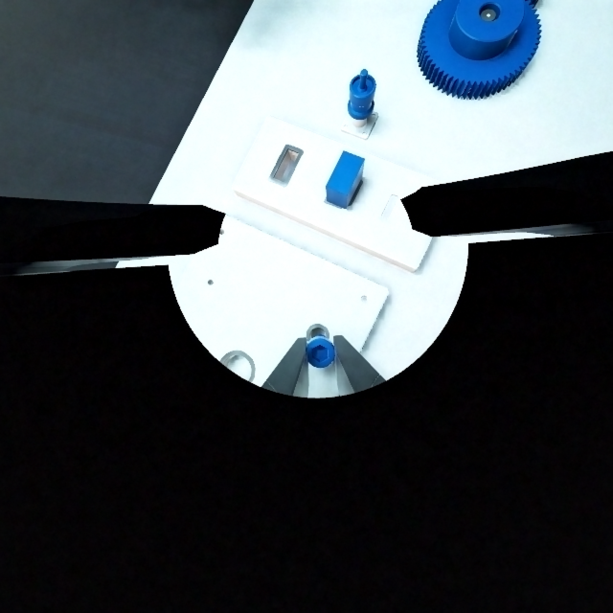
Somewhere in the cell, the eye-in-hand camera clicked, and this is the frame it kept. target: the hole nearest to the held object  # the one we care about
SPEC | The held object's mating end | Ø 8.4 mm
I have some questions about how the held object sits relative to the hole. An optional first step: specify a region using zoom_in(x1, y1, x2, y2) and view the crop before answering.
zoom_in(260, 280, 360, 380)
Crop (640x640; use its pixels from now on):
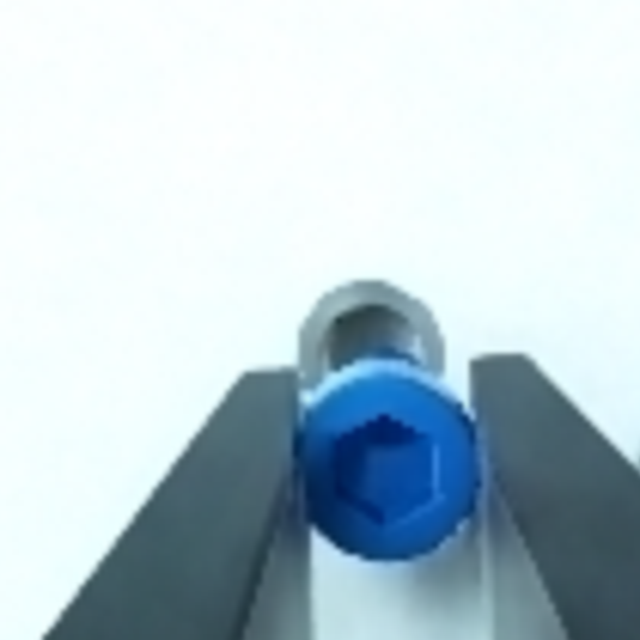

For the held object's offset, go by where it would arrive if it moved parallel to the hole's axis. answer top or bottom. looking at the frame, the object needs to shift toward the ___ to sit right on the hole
top

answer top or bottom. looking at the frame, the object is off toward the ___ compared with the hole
bottom

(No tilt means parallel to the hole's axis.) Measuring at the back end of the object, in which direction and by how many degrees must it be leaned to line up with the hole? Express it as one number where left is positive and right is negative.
+3.5°

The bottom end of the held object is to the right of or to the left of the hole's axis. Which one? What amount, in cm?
0.16 cm right

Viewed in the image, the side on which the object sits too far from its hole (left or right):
Right

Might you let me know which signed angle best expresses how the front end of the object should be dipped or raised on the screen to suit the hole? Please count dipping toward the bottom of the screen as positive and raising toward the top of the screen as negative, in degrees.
+6.5°

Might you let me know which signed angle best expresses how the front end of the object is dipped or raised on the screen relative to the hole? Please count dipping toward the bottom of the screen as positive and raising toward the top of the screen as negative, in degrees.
-6.5°
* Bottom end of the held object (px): (387, 398)
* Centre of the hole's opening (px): (370, 355)
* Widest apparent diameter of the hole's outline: 105 px
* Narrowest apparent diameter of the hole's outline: 102 px
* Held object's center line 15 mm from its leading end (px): (386, 428)
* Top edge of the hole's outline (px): (370, 302)
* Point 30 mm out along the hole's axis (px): (337, 361)
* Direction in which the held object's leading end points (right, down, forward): [0.05, -0.02, 1.00]
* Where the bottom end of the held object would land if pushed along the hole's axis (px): (388, 397)
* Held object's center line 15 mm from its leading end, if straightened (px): (374, 405)
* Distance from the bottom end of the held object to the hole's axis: 0.38 cm
